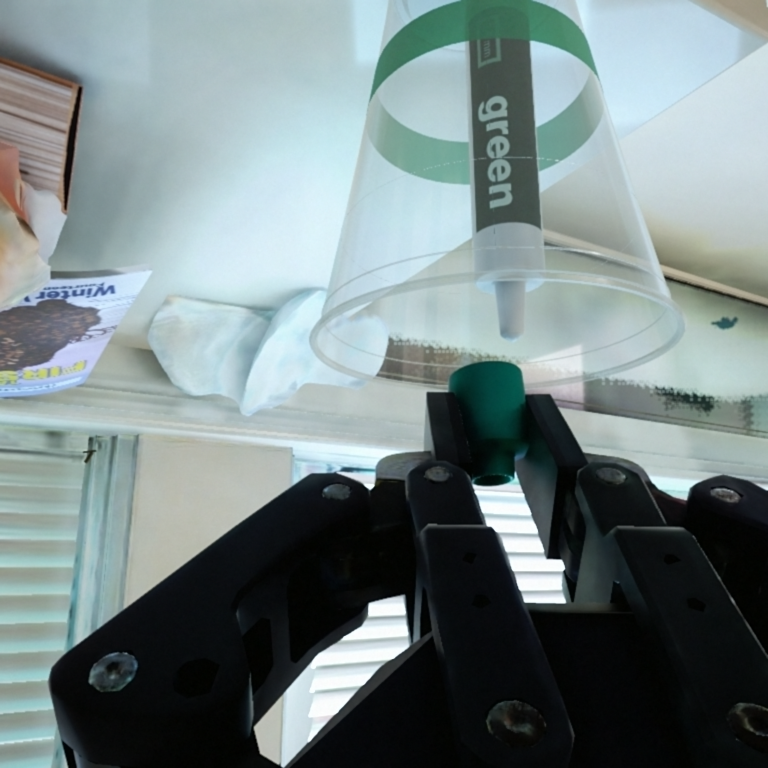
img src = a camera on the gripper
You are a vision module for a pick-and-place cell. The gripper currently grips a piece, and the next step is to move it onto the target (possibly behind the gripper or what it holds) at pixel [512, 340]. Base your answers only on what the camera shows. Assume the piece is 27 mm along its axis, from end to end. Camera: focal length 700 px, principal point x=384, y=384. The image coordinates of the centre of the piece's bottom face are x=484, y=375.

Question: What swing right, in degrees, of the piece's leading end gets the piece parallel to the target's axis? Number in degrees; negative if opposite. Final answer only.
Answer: 2

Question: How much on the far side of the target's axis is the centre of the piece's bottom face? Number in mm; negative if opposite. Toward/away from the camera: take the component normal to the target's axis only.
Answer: 1.1

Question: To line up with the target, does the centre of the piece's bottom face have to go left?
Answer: No

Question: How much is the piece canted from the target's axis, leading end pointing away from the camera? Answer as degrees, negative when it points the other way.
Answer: 12

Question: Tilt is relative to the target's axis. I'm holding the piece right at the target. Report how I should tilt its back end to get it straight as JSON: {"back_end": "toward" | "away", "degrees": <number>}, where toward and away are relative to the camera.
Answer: {"back_end": "away", "degrees": 12}
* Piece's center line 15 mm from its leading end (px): x=488, y=431
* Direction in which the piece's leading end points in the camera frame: [0.00, -0.90, 0.44]
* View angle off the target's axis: 72°
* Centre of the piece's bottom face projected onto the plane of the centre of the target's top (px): x=483, y=343
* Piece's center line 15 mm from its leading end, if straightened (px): x=486, y=435
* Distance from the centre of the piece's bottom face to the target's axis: 7.2 mm
